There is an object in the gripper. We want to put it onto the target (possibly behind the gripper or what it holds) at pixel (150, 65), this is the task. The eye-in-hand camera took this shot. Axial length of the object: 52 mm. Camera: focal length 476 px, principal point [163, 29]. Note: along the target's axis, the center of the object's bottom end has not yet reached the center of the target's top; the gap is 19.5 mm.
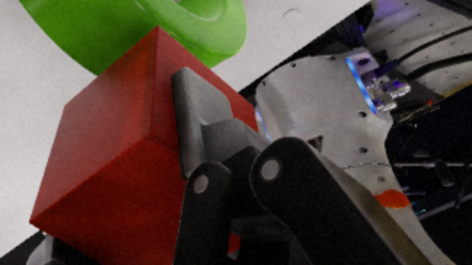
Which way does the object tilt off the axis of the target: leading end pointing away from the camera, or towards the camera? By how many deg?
Away, 21°
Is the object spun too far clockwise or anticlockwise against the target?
anticlockwise
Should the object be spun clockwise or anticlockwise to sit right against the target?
clockwise
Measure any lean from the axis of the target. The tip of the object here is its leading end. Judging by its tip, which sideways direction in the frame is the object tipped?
Right
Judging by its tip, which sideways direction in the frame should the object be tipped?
Left
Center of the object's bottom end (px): [158, 105]
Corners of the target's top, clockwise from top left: [94, 78], [169, 28], [208, 52], [134, 96]
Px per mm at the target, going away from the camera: 1.4
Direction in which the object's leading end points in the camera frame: [0.02, -0.53, 0.85]
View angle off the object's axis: 41°
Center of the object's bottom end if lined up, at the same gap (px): [158, 107]
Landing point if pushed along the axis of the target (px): [151, 62]
